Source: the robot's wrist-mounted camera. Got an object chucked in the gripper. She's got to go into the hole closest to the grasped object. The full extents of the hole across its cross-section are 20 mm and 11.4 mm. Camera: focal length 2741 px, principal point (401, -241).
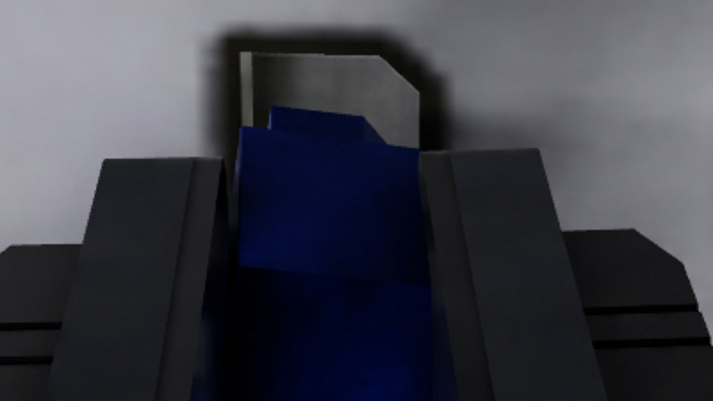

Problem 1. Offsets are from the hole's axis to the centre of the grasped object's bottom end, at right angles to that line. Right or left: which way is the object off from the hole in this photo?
It's off to the left.

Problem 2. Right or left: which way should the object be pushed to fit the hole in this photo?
It should be pushed to the right.

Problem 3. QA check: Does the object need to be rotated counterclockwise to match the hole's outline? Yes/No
Yes

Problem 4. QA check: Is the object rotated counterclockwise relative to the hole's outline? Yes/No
No

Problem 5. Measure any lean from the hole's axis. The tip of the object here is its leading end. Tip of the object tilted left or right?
Left
